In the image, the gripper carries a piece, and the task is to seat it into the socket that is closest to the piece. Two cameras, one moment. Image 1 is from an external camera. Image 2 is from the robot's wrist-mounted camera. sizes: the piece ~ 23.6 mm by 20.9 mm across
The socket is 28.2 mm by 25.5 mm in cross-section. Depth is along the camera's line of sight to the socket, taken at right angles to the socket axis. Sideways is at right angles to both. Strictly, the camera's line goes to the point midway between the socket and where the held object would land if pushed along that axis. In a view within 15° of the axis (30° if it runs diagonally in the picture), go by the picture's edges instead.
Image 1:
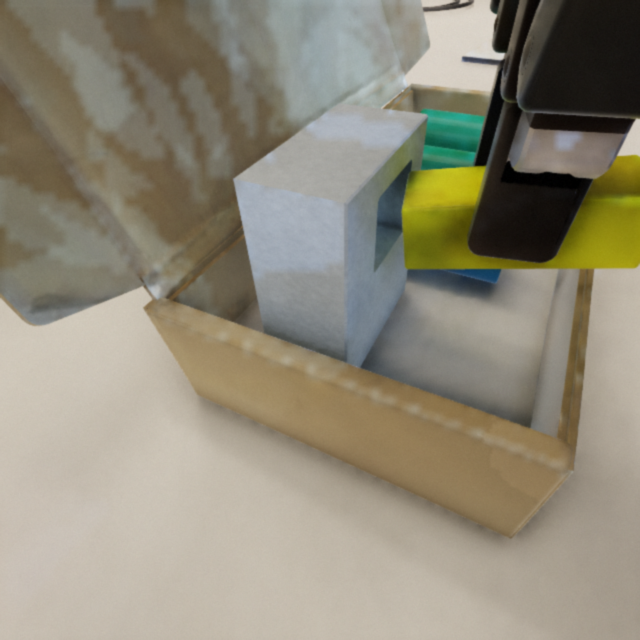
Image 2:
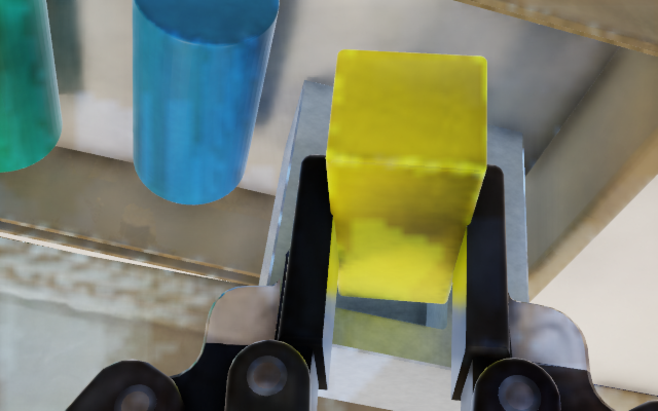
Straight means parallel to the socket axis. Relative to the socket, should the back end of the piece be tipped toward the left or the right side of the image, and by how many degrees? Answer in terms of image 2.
Toward the right side, 10 degrees
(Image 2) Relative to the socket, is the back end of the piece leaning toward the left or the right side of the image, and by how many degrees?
Toward the left side, 10 degrees
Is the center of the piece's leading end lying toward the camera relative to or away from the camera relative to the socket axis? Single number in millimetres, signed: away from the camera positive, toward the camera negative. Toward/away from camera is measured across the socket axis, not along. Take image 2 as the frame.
0
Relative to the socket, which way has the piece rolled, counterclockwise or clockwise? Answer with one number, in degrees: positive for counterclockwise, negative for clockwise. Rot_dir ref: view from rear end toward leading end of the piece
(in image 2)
2
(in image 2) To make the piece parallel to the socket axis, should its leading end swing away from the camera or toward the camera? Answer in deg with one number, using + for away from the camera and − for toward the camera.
-13
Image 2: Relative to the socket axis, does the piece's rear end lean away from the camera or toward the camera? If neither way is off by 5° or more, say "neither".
toward
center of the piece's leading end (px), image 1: [406, 220]
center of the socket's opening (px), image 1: [393, 216]
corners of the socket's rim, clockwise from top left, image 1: [412, 157], [404, 229], [373, 274], [378, 199]
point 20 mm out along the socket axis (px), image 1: [457, 230]
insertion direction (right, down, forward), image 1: [-0.88, -0.30, 0.36]
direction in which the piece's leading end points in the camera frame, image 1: [-0.95, -0.03, 0.30]
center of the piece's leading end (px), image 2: [395, 256]
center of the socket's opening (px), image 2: [389, 266]
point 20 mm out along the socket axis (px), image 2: [416, 222]
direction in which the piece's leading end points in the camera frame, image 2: [0.04, 0.44, 0.90]
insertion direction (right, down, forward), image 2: [-0.22, 0.53, 0.82]
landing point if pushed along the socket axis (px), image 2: [389, 265]
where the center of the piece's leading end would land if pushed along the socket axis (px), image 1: [392, 217]
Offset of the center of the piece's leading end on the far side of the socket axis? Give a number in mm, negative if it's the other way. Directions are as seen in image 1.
0
